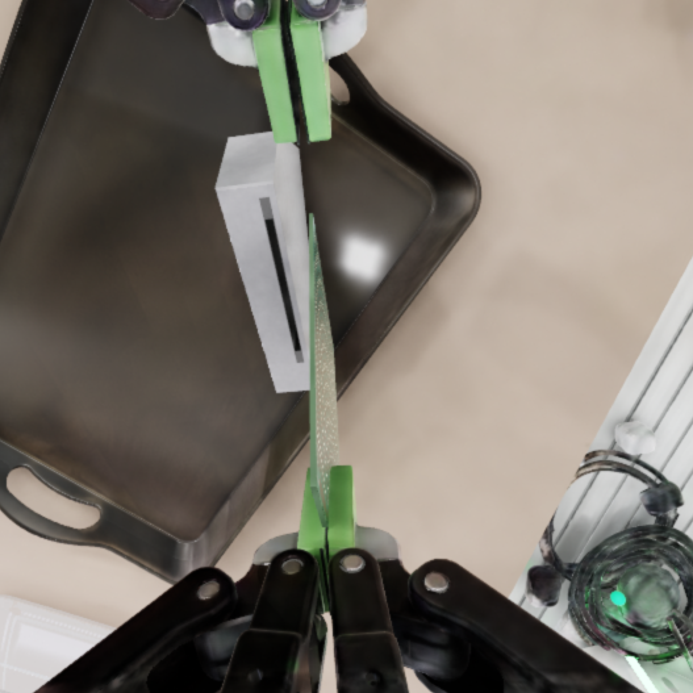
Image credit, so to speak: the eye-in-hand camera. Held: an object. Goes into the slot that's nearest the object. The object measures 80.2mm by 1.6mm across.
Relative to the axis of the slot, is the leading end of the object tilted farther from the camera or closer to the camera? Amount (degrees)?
1° farther

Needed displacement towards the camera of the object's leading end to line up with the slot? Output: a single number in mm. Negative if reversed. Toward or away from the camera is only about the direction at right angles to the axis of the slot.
-6.9

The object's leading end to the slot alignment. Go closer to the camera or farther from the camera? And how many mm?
6.9 mm farther

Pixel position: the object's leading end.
[322, 290]

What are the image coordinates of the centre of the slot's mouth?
[285, 293]

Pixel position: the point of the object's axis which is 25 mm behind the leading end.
[324, 327]

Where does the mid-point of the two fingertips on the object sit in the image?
[331, 493]

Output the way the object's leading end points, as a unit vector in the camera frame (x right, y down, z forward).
[0.00, -0.73, 0.68]

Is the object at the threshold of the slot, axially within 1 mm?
No

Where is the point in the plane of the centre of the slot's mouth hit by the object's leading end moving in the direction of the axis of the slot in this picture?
[322, 283]

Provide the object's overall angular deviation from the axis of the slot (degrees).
1
